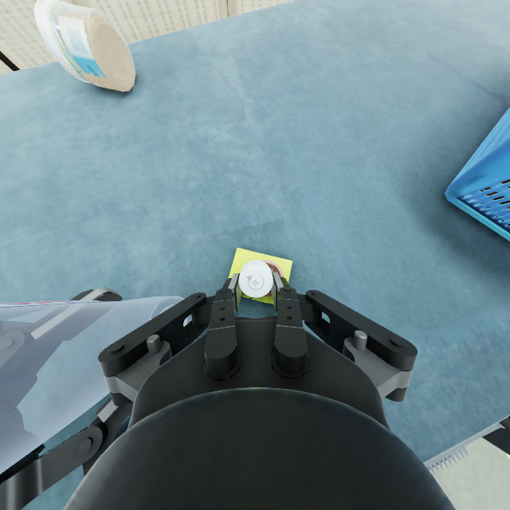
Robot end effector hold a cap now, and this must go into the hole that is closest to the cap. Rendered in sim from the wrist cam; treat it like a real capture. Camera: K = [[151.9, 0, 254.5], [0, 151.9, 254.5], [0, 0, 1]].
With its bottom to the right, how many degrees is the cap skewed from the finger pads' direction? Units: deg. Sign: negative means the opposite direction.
0
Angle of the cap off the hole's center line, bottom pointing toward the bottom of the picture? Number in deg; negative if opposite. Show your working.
Bottom at (255, 275)
10 mm back along its center line: (255, 278)
If it were straight, that would be at (255, 274)
The difference has a component of 4.7 px toward the bottom of the picture
At about 1.06 px/mm, that's 4.7 / 1.06 = 4.4 mm
Its tail end leans asin(4.4 / 10) = 26° that way, so its bottom points toward the top of the picture
Answer: -26
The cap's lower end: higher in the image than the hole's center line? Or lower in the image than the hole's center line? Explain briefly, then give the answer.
Bottom at (255, 275), hole at (265, 277)
Gap along the axis ≈ 11.6 mm
Pushed straight in, it lands at (255, 276)
Its miss has a component of 1.6 px toward the top of the picture
Scale that way ≈ 0.93 px/mm
Offset = 1.6 / 0.93 = 1.7 mm
Answer: higher
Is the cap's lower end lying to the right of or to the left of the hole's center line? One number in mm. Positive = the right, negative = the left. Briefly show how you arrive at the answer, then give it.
Bottom at (255, 275), hole at (265, 277)
Gap along the axis ≈ 11.6 mm
Pushed straight in, it lands at (255, 276)
Its miss has a component of 10.0 px to the left
Scale that way ≈ 0.92 px/mm
Offset = 10.0 / 0.92 = 10.9 mm
Answer: -10.9
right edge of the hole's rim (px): (281, 277)
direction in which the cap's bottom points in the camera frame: [0.01, -0.22, 0.97]
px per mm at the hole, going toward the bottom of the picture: 0.9
